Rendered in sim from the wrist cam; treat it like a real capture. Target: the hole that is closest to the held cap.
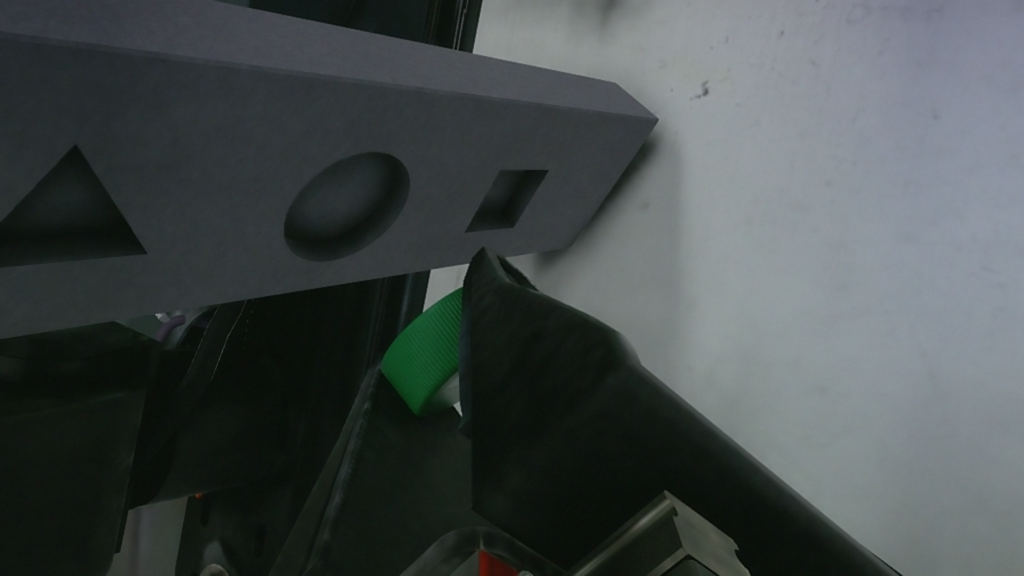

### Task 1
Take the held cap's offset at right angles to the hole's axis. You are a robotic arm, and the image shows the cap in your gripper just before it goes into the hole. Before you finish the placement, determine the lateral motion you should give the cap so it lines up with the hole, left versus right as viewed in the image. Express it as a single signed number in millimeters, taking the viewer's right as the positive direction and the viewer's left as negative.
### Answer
+1 mm
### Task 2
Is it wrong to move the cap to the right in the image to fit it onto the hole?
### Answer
No
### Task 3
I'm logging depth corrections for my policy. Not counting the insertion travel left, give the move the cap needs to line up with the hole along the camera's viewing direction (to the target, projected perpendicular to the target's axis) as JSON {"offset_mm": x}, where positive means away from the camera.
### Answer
{"offset_mm": 5}
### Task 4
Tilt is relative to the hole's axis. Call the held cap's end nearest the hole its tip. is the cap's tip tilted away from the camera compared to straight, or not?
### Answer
no
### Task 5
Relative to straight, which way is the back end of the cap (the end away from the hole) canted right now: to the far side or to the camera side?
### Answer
Far side
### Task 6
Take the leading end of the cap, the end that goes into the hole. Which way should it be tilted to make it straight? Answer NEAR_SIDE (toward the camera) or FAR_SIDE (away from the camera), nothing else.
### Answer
FAR_SIDE
